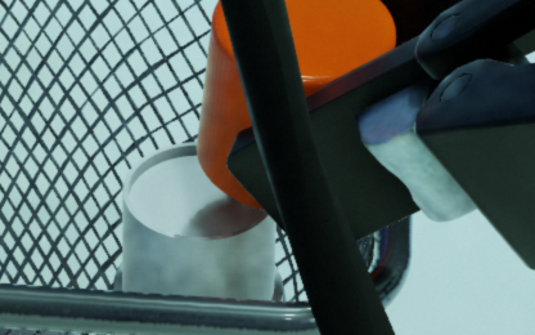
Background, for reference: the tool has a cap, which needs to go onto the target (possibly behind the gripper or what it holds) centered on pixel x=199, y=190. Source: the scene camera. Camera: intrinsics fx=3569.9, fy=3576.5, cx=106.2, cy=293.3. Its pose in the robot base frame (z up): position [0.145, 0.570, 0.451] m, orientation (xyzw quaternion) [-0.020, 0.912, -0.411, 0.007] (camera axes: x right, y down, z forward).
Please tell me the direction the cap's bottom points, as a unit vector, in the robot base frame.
[0.06, -0.02, -1.00]

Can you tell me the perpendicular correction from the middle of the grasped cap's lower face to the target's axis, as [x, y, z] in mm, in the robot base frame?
[12.9, -7.1, 0.0]

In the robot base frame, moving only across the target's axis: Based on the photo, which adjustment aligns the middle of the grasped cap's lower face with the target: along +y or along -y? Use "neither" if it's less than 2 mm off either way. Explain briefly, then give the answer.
Move right ≈ -13.0 mm, along [-1.00, 0.01, 0.00]
Move to the far side ≈ 6.9 mm, along [-0.01, -1.00, 0.00]
y: -13.0 × 0.01 + 6.9 × -1.0 = -7.0 mm
So: -y

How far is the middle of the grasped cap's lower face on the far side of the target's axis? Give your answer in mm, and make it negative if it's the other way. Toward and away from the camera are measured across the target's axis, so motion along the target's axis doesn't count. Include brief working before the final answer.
Bottom at x=287, y=155, target at x=199, y=190
Gap along the axis ≈ 13.2 mm
Pushed straight on, it lands at x=284, y=222
Its miss has a component of 29.5 px to the near side
Scale that way ≈ 4.25 px/mm
Offset = 29.5 / 4.25 = 6.9 mm
So: -6.9

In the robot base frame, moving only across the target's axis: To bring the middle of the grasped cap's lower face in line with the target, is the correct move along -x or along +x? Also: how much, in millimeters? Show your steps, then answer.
Move right ≈ -13.0 mm, along [-1.00, 0.01, 0.00]
Move to the far side ≈ 6.9 mm, along [-0.01, -1.00, 0.00]
x: -13.0 × -1.0 + 6.9 × -0.01 = 12.9 mm
So: +x, 12.9 mm

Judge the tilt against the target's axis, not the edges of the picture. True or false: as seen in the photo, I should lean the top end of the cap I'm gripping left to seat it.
True

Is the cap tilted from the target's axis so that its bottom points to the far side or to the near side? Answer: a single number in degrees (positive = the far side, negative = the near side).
1

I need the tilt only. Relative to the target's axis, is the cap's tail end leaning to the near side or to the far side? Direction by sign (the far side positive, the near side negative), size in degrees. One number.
-1
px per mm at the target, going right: 6.6
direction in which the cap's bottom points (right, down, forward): [-0.07, 0.73, 0.68]
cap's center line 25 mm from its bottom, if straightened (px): x=293, y=20
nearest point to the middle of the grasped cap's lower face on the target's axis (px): x=201, y=122
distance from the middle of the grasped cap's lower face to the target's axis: 14.7 mm
